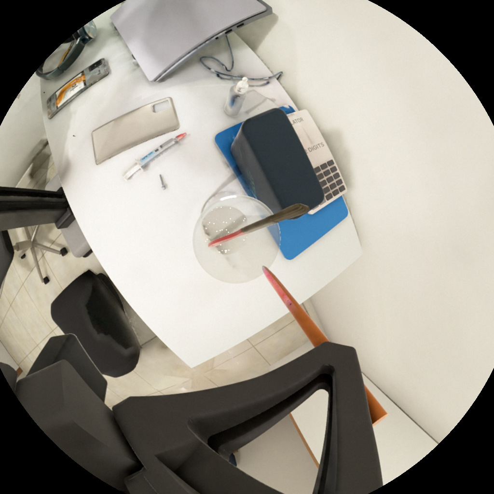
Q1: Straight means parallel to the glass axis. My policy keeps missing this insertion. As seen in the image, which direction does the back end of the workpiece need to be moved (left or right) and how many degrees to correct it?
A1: Right, 4 degrees
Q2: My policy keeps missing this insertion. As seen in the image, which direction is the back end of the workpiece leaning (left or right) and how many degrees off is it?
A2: Left, 4 degrees
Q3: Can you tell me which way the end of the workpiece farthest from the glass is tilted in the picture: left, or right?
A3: Left
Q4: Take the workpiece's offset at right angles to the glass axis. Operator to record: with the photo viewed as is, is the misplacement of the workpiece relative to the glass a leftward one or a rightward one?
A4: Rightward
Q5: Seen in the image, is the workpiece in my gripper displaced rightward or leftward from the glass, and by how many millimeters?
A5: Rightward, 24 mm
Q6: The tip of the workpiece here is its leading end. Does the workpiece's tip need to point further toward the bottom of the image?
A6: Yes
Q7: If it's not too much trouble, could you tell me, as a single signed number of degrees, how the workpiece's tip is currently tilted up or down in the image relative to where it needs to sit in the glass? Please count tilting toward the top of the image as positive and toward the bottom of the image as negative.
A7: +3°
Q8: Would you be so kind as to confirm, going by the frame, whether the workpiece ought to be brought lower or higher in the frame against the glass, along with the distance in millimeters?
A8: Higher, 26 mm
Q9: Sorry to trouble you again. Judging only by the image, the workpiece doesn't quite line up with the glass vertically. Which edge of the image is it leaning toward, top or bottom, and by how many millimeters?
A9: Bottom, 26 mm
